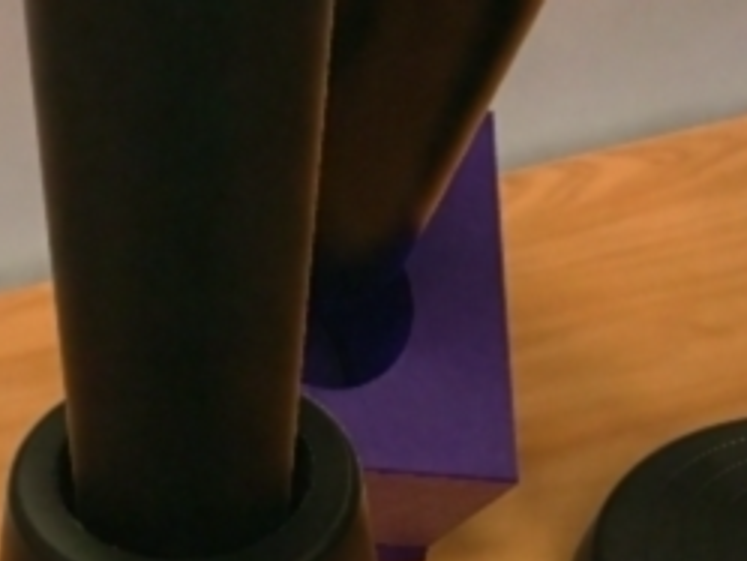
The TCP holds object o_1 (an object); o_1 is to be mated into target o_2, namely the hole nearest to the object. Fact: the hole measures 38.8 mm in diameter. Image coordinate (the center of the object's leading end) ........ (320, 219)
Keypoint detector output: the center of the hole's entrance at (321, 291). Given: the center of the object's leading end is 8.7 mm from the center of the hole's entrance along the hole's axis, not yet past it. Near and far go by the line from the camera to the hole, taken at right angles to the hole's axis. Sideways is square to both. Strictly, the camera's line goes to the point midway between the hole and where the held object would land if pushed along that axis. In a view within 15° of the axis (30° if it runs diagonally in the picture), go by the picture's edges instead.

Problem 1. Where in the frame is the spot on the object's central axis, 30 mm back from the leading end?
(376, 83)
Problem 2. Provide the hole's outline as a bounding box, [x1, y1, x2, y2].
[225, 194, 413, 388]
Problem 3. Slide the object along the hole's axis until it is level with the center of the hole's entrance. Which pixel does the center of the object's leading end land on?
(301, 247)
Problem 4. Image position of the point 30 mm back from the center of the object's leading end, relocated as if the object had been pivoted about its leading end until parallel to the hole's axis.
(398, 101)
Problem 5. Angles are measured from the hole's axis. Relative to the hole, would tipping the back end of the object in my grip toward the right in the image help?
Yes
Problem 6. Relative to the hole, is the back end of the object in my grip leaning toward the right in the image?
No
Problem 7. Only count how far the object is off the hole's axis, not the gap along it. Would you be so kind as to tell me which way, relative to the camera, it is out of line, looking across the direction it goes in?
Away from the camera
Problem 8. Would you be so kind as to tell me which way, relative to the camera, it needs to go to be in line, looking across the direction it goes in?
Toward the camera
